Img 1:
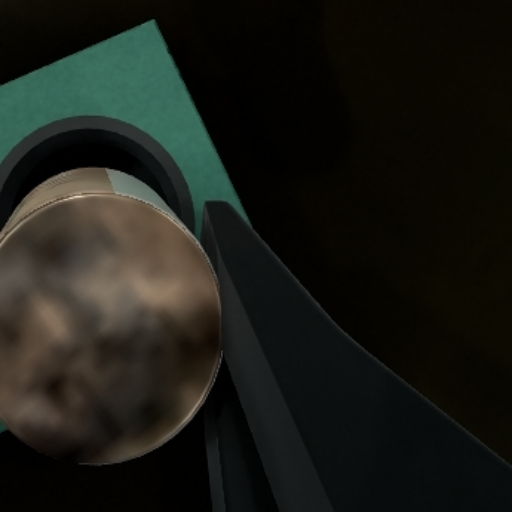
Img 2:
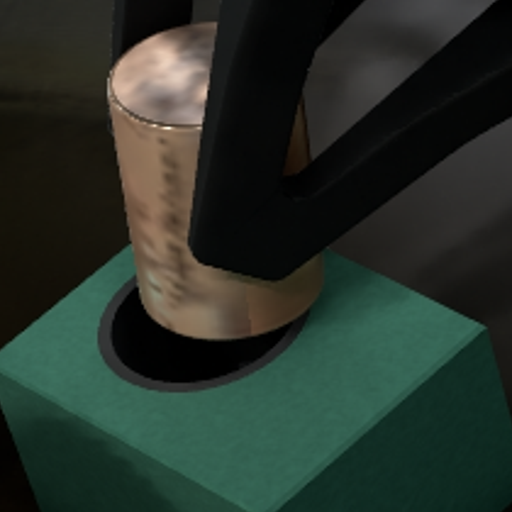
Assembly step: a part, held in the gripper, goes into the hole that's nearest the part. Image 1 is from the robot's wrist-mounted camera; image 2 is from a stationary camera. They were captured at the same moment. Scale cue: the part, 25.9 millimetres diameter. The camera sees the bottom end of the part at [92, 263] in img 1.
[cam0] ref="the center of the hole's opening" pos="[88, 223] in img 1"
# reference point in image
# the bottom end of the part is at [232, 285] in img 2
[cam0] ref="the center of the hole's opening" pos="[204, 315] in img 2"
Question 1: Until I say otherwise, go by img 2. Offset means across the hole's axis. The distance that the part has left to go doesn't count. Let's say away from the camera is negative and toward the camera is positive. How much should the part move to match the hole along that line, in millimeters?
+1.5 mm
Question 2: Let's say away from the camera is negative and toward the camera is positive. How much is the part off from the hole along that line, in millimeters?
-1.5 mm
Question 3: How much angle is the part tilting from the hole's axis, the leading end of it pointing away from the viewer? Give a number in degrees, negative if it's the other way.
-3
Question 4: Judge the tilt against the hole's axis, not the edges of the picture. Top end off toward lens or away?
away
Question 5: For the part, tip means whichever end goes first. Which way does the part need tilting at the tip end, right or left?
Right
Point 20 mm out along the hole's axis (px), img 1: [85, 221]
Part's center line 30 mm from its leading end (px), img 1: [95, 312]
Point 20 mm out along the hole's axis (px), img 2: [169, 208]
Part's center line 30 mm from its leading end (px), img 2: [207, 107]
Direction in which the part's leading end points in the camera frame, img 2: [0.12, 0.79, 0.61]
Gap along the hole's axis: 2.4 mm
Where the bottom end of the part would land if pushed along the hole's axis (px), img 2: [236, 298]
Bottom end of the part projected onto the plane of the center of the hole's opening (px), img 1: [92, 262]
